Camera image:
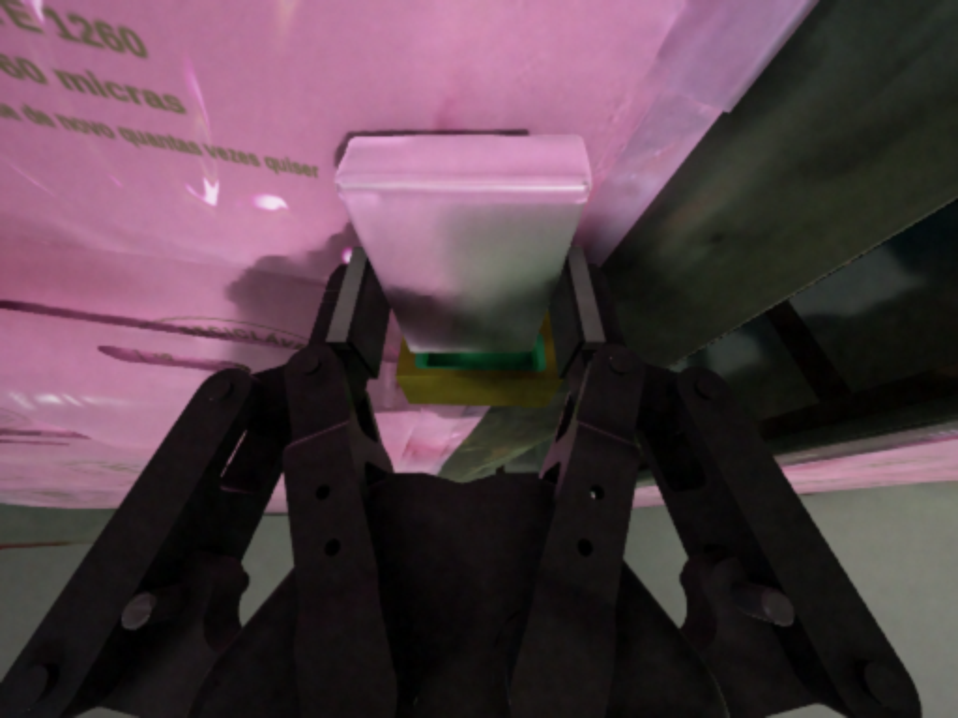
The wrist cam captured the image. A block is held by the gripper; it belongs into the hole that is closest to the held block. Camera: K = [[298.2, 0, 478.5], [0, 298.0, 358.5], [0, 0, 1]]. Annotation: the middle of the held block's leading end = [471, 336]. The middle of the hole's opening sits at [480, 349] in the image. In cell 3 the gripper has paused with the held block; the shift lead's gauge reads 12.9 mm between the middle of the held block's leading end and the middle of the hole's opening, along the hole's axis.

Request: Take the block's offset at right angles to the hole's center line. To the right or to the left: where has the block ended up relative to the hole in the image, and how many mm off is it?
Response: To the left, 5 mm

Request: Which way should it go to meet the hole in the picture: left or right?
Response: Right

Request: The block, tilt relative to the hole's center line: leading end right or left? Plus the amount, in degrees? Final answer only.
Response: 1 degree right

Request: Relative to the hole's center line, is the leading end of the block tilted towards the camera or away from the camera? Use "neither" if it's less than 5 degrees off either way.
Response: neither

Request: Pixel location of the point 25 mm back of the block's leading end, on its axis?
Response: [469, 304]

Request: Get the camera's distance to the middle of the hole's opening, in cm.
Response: 15.1 cm

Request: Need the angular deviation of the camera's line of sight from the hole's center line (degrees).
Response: 31

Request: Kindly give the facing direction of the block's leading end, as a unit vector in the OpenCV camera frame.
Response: [0.00, 0.43, 0.90]

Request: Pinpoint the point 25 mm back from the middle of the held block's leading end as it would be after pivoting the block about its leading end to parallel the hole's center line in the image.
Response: [470, 300]

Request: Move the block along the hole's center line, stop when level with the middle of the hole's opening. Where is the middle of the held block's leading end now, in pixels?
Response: [471, 350]
